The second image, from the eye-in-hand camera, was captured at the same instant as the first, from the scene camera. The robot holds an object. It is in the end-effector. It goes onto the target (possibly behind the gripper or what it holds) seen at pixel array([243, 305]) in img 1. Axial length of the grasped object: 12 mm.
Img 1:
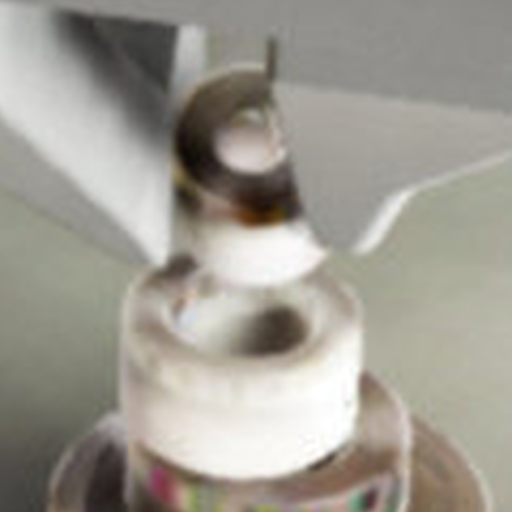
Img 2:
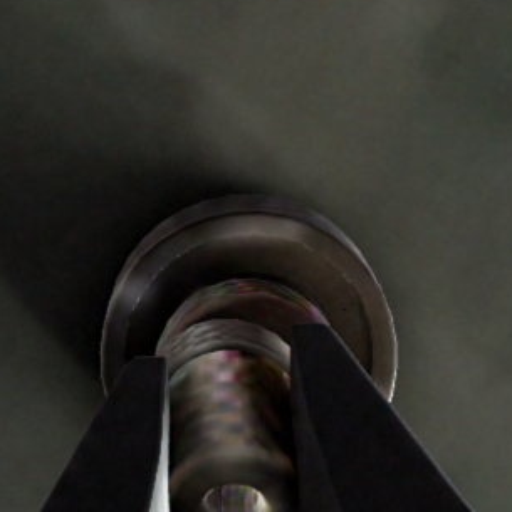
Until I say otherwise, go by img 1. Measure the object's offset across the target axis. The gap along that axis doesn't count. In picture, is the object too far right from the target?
Yes
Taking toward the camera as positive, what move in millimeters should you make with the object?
4.7 mm
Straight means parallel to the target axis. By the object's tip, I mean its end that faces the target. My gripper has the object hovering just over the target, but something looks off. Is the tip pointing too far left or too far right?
Too far right.
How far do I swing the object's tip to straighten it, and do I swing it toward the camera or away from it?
26°, toward the camera
